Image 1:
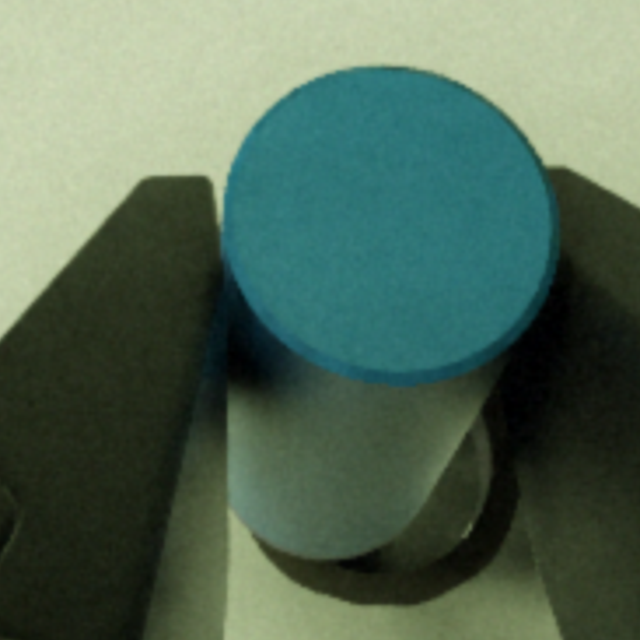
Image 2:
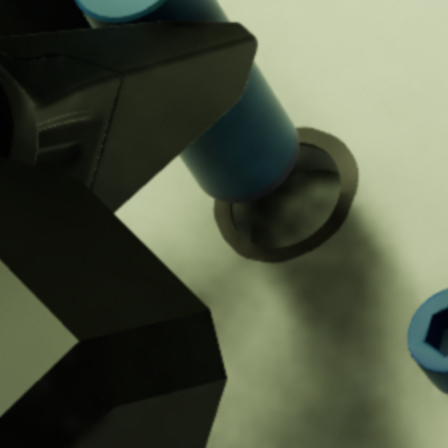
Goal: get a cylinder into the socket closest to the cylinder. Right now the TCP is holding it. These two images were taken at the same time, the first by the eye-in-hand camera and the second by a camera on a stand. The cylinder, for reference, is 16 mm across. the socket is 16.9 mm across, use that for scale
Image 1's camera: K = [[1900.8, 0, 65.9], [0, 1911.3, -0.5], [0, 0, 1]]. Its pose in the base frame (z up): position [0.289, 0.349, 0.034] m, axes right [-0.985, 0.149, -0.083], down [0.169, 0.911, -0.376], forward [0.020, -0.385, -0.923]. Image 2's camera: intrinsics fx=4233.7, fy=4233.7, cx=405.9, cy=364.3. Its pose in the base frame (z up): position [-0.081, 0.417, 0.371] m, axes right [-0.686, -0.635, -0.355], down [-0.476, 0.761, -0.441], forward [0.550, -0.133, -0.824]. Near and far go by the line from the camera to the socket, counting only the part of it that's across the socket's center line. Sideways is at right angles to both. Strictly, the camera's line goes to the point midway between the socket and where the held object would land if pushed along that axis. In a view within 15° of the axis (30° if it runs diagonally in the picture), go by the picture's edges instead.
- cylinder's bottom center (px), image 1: [321, 444]
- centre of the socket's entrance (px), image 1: [375, 454]
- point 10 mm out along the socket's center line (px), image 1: [385, 431]
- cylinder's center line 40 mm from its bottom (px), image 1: [373, 273]
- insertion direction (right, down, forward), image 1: [0.08, 0.38, 0.92]
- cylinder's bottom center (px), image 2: [246, 155]
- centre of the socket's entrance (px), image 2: [284, 194]
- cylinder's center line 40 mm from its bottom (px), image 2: [149, 5]
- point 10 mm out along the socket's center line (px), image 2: [258, 161]
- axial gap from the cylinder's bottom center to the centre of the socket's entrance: 7 mm
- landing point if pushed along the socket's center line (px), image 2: [266, 179]
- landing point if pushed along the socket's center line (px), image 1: [317, 460]
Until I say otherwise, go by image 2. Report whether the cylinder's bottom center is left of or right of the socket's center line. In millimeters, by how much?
left, 1 mm
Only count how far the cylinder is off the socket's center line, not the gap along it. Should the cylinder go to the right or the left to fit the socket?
It should go to the right.
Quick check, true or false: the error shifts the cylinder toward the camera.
False
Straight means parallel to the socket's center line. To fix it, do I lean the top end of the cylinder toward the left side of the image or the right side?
Left side
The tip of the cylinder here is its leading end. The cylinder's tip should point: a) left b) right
b
